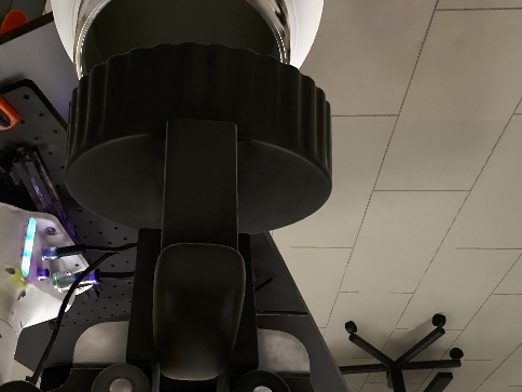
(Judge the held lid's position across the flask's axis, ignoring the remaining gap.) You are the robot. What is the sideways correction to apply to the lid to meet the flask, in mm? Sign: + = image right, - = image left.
-6.1 mm

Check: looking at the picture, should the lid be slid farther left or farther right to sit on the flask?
Farther left

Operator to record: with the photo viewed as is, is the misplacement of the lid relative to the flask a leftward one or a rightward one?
Rightward

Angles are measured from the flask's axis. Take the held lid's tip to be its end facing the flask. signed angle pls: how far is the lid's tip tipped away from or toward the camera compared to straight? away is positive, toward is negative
-19°

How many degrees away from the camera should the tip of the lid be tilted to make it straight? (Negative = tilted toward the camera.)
19°
